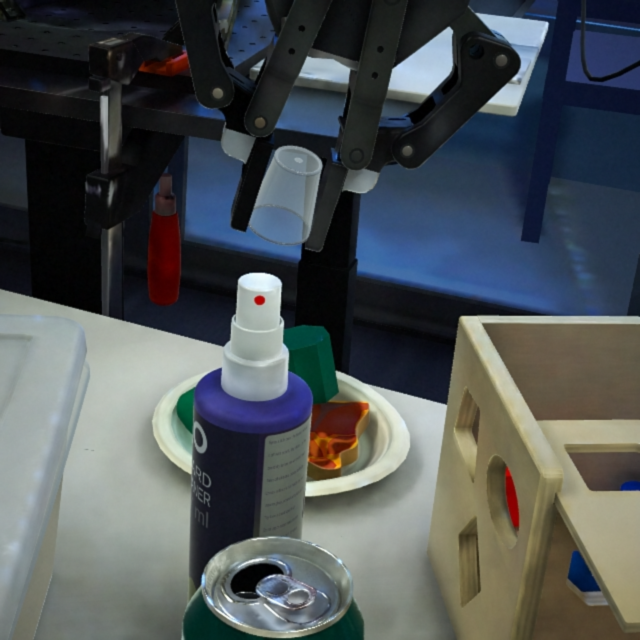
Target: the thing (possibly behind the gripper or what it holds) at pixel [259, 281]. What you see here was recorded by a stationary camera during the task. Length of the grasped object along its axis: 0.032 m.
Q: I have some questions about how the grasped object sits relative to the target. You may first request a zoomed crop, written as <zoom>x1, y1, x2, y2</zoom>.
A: <zoom>180, 130, 400, 350</zoom>
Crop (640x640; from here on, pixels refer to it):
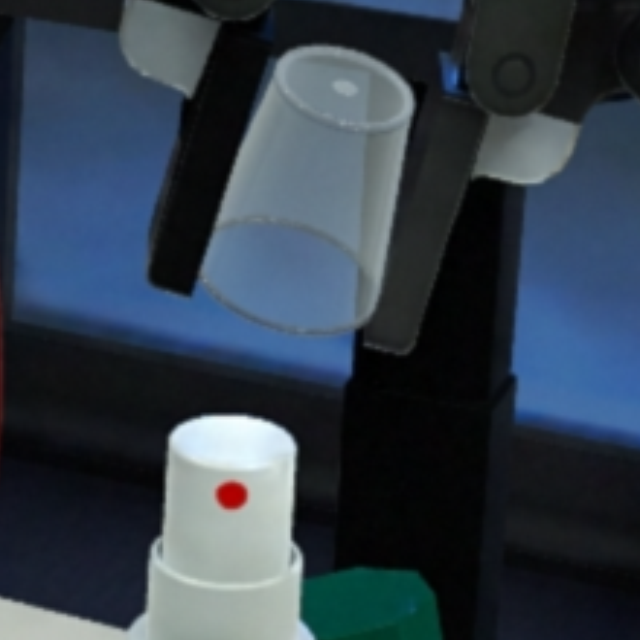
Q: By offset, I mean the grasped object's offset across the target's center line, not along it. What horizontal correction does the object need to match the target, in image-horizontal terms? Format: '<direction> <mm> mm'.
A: left 5.9 mm
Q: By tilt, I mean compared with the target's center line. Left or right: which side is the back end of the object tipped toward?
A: Right
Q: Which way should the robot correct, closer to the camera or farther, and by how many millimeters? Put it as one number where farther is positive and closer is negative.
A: +2.6 mm
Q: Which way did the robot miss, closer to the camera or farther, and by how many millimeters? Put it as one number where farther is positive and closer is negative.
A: -2.6 mm
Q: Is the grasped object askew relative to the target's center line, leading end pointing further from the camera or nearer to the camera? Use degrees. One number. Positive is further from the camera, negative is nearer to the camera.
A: 13
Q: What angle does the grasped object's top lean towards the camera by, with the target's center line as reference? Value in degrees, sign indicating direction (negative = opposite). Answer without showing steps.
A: 13
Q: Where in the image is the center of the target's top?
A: (232,439)
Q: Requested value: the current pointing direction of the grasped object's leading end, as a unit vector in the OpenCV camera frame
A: [-0.27, 0.75, 0.61]
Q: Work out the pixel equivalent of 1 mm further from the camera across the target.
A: 3.0
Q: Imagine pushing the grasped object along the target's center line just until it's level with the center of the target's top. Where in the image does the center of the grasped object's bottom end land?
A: (274,449)
